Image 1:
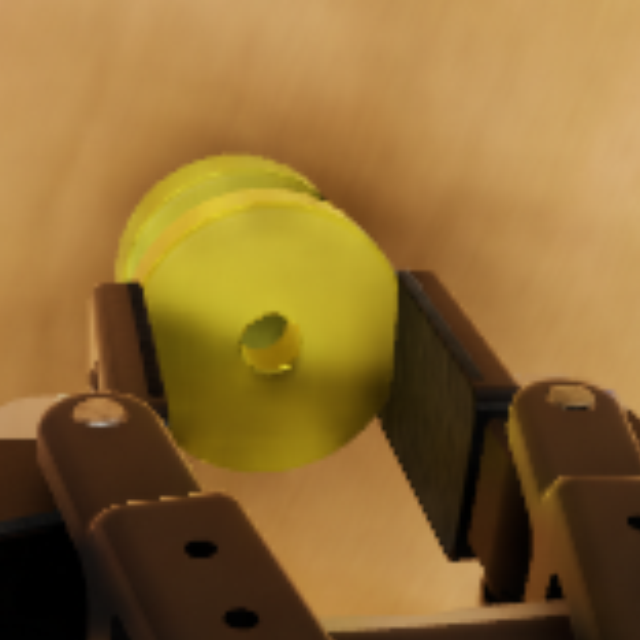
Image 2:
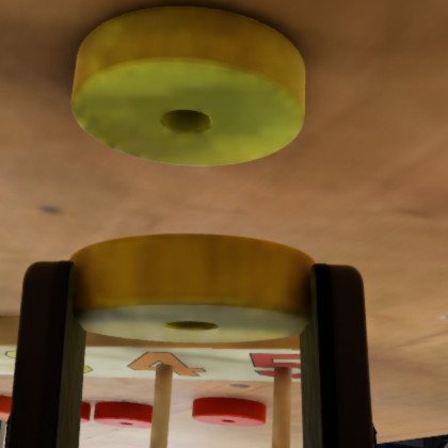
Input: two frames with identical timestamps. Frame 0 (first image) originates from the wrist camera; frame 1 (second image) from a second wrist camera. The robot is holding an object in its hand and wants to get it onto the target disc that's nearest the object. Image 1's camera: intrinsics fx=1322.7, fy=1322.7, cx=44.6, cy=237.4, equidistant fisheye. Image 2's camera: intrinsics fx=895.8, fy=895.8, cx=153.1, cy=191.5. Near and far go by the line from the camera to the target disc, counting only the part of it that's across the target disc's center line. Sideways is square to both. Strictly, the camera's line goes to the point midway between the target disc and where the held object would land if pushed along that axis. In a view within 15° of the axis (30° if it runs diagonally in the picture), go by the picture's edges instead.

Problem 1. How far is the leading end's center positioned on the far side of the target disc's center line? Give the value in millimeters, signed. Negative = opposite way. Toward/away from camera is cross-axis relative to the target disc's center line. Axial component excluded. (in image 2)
2.8
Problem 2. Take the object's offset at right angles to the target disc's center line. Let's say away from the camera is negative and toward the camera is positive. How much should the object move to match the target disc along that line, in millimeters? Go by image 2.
+2.8 mm
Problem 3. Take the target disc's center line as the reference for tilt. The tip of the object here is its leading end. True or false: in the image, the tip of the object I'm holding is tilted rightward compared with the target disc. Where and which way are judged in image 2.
False
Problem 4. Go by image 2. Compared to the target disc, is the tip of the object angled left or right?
Left.
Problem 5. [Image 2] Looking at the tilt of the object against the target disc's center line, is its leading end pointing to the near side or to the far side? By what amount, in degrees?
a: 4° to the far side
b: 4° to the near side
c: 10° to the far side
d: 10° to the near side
b
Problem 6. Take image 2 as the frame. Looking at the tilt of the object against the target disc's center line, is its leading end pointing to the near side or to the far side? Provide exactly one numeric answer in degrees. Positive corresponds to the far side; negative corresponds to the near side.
-4
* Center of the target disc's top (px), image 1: [241, 285]
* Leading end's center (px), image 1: [258, 321]
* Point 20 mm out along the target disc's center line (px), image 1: [271, 336]
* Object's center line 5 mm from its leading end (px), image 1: [265, 333]
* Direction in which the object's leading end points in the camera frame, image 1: [-0.01, -0.24, 0.97]
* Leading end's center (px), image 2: [192, 263]
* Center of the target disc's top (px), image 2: [186, 121]
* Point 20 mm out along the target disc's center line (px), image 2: [176, 245]
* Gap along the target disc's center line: 21.7 mm
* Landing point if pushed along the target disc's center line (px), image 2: [201, 130]
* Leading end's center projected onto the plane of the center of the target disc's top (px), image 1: [227, 267]
